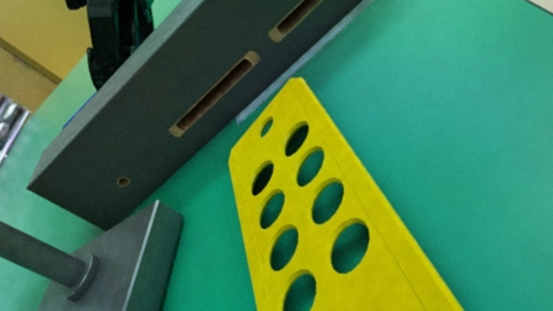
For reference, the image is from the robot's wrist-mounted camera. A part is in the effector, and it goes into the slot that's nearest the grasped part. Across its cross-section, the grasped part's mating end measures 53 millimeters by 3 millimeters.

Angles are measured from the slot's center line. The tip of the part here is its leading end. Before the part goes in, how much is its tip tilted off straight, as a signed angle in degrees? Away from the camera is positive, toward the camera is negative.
+7°
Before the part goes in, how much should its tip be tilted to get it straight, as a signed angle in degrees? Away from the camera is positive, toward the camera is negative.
-7°
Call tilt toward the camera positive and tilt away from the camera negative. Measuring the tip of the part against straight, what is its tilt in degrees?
-7°
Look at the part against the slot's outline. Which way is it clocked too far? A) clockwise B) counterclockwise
B
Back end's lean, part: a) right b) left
a
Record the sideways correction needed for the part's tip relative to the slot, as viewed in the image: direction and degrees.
Right, 3°
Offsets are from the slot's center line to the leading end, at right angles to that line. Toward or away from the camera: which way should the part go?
Away from the camera
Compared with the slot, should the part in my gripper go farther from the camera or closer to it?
It should go farther from the camera.
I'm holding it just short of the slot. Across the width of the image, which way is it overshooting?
To the right.
